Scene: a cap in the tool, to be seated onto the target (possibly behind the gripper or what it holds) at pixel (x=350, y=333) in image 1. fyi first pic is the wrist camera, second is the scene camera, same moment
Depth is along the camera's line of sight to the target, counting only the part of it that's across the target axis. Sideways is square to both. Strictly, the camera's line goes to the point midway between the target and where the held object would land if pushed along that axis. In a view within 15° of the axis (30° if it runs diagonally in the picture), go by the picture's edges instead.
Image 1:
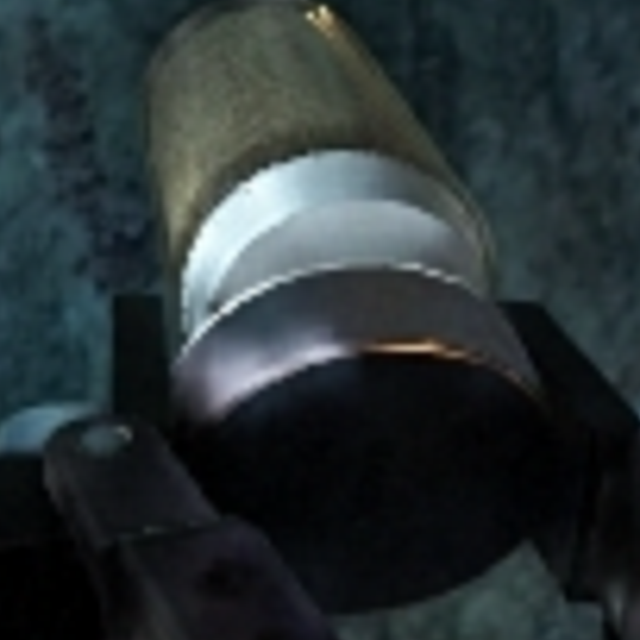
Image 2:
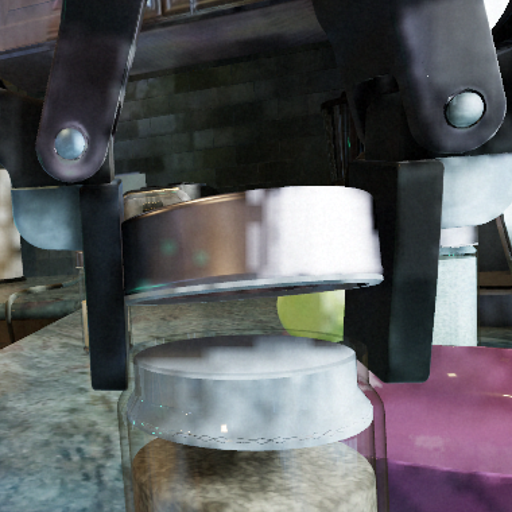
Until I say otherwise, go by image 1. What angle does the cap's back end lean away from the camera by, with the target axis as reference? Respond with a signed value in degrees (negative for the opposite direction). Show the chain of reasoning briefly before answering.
If it were straight, the cap would be seen about 36° from end-on
It's seen about 45° from end-on
Its back end leans 45 - 36 = 9° away from the camera, so its leading end points towards the camera
Answer: 9
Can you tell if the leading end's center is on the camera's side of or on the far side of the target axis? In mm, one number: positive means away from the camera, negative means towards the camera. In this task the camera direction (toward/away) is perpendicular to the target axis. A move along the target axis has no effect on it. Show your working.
Image 1: leading end at [342, 405], target at [350, 333]
Image 2: leading end at [243, 295], target at [237, 347]
Let g be the gap along the axis, d the offset away from image 1's camera, and s the offset to the right in image 1
s ≈ -4.0 mm
In image 1 it looks 7.7 mm out along the axis: 0.55 g + 0.83 d + 0.02 s = 7.7
In image 2 it looks 9.4 mm out along the axis: 0.98 g + 0.17 d - 0.1 s = 9.4
Solving: g = 8.5 mm, d = 3.7 mm
Answer: 3.7
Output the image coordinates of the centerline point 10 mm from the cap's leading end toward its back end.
[359, 466]
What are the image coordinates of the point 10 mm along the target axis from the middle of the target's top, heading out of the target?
[367, 377]
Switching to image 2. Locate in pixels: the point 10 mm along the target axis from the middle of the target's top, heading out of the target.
[234, 290]
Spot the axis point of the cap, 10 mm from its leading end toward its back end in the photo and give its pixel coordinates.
[238, 241]
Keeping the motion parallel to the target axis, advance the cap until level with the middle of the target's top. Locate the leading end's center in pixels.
[245, 341]
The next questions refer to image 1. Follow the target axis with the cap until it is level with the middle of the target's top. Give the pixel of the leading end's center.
[329, 367]
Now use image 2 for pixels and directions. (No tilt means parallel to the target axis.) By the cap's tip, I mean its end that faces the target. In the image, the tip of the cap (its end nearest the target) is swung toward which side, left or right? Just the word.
right
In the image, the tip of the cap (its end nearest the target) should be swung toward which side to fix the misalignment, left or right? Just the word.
left
